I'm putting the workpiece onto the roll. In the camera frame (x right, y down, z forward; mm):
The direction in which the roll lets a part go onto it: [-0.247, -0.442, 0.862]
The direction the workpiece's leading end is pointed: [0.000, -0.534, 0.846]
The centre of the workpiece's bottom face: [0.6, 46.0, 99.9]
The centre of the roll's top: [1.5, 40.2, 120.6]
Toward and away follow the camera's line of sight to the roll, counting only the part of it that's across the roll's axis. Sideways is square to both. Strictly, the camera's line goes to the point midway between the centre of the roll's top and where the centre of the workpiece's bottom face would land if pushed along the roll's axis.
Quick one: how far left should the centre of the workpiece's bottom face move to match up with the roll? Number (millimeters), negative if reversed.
-4.9

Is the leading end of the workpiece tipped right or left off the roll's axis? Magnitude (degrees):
right, 15°

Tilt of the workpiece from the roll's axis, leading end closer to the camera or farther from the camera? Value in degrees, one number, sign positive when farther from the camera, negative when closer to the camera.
-2

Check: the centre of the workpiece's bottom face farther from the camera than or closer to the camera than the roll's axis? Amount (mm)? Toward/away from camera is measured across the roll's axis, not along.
closer, 5.6 mm
